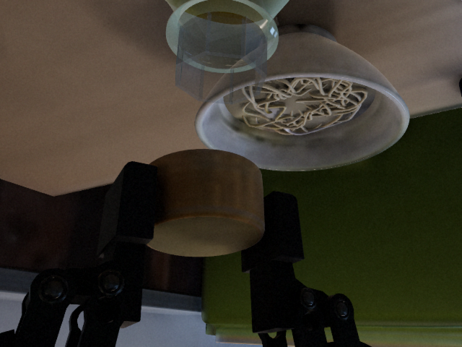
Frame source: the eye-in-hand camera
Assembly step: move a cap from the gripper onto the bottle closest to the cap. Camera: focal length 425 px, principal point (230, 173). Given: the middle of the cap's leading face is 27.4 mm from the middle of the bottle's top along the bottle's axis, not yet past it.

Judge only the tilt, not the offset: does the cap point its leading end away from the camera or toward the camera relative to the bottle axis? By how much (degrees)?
Away, 7.9 deg

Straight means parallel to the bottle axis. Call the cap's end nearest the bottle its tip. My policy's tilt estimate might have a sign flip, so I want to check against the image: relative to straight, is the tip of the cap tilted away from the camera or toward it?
The tip is tilted away from the camera.

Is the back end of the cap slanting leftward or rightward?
It slants rightward.

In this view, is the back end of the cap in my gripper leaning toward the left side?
No

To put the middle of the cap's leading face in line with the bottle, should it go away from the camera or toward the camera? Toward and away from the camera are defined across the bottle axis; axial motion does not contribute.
Toward

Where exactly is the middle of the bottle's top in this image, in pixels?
(219, 80)

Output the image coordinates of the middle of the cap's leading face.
(201, 179)

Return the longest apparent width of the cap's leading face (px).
121 px

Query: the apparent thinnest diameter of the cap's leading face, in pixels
57 px

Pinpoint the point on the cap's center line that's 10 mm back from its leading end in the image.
(202, 215)

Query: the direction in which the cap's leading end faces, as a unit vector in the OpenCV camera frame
[-0.05, -0.88, 0.48]

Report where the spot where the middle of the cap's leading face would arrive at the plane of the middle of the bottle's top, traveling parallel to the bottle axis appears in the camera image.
(208, 89)

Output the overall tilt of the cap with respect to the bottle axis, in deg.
9.1 deg
